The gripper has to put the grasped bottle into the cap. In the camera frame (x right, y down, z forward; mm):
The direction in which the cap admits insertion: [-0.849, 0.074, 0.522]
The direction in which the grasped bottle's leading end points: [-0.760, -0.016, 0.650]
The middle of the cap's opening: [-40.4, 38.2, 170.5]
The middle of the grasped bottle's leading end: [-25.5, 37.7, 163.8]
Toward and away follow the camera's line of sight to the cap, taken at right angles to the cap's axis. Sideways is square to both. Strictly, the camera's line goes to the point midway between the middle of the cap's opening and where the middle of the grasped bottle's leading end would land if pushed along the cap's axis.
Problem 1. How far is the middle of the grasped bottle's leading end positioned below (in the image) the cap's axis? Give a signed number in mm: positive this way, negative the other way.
0.2
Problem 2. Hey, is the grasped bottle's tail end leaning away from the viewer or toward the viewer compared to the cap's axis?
toward
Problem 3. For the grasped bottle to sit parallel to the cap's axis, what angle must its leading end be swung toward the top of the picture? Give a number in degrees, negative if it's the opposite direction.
-7
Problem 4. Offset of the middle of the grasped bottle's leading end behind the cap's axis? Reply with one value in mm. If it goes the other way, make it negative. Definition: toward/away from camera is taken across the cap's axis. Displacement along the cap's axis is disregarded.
2.2
